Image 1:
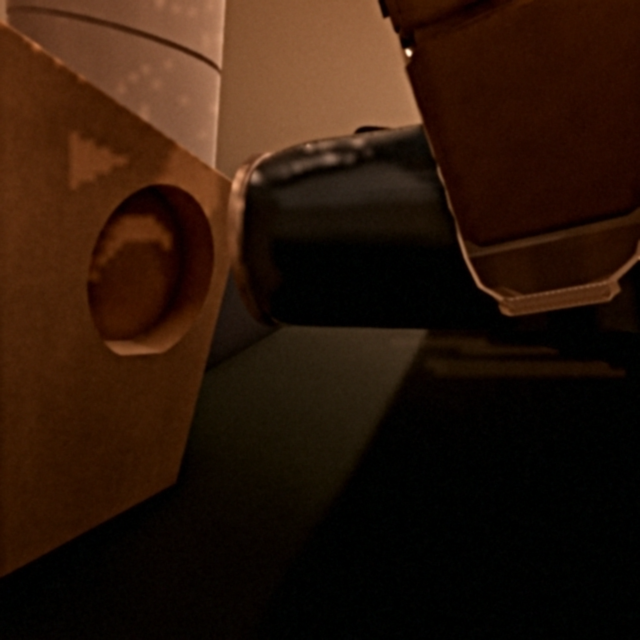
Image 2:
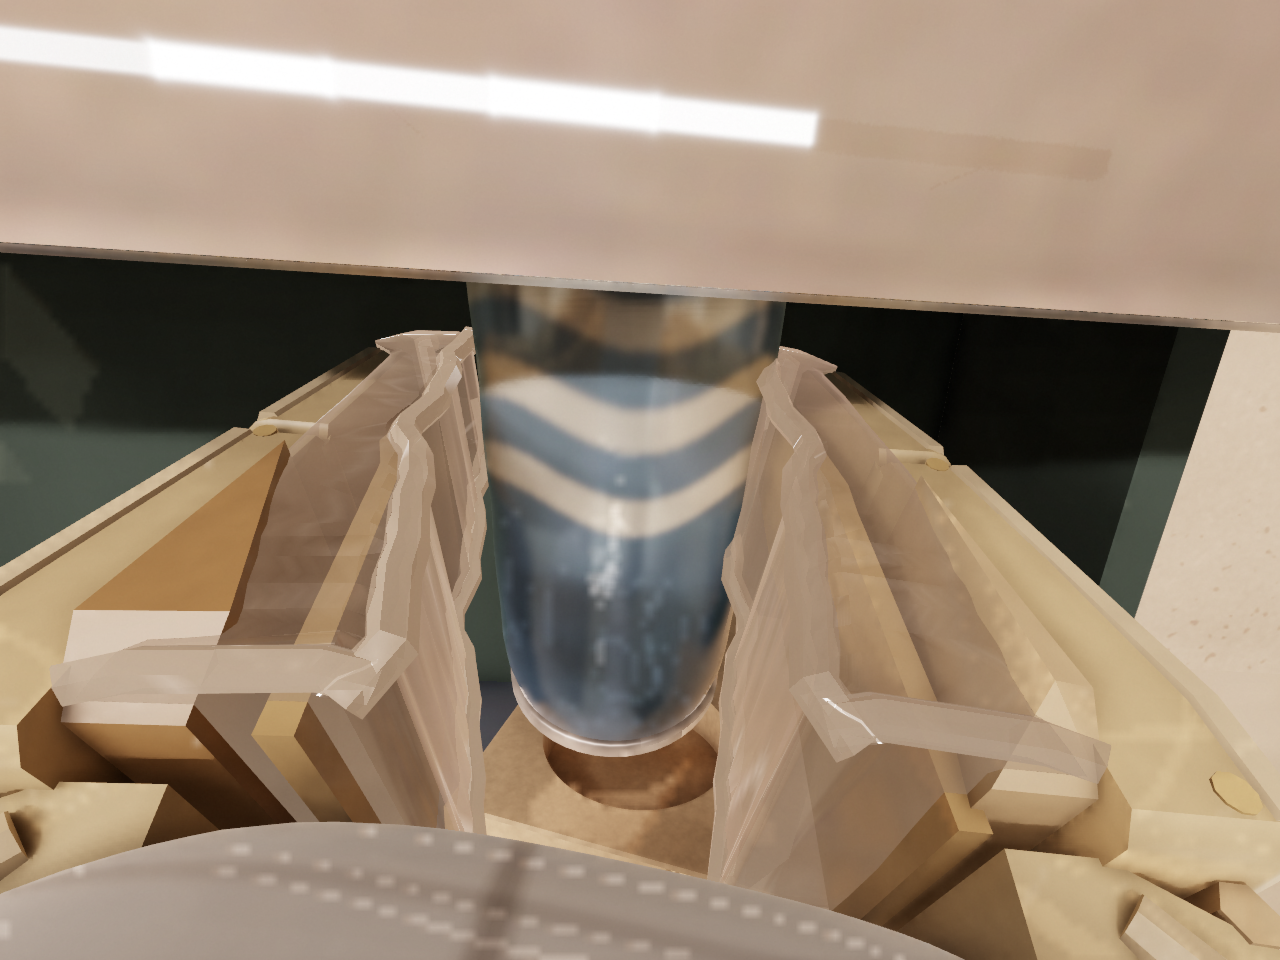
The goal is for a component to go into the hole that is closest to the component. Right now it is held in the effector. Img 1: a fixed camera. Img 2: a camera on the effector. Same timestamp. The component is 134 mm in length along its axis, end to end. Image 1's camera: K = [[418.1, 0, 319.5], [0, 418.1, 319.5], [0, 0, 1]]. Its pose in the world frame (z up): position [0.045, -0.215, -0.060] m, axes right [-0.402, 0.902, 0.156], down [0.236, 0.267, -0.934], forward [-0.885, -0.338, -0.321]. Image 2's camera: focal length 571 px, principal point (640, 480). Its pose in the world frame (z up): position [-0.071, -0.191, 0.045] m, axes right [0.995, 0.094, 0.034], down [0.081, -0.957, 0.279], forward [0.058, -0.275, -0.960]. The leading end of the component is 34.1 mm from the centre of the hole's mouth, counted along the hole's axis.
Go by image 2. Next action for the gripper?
Tilt the component's back end 14 degrees further from the camera, pivoting on its leading end. Move the component 7.0 mm to the right and 16.5 mm further from the camera. Then guide it straight in.
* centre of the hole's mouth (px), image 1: (162, 274)
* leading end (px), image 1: (274, 243)
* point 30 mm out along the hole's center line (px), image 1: (243, 297)
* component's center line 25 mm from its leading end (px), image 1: (355, 238)
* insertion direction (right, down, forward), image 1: [-0.92, -0.26, 0.30]
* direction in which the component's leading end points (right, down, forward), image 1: [-0.93, -0.01, 0.36]
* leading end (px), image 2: (615, 664)
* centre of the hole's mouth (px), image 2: (637, 732)
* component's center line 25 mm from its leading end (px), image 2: (617, 588)
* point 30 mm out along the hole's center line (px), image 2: (642, 643)
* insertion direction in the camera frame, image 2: [-0.05, 0.96, 0.28]
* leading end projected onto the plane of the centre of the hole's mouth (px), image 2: (610, 774)
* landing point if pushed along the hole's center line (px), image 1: (180, 222)

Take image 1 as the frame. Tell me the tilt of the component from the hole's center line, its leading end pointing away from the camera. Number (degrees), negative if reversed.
3

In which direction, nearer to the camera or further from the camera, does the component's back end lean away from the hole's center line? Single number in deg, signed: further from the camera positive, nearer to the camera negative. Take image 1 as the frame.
-3

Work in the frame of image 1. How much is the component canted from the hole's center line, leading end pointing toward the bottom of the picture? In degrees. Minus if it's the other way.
14

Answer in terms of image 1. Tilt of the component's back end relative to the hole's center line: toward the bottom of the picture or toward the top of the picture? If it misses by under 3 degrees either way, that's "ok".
up
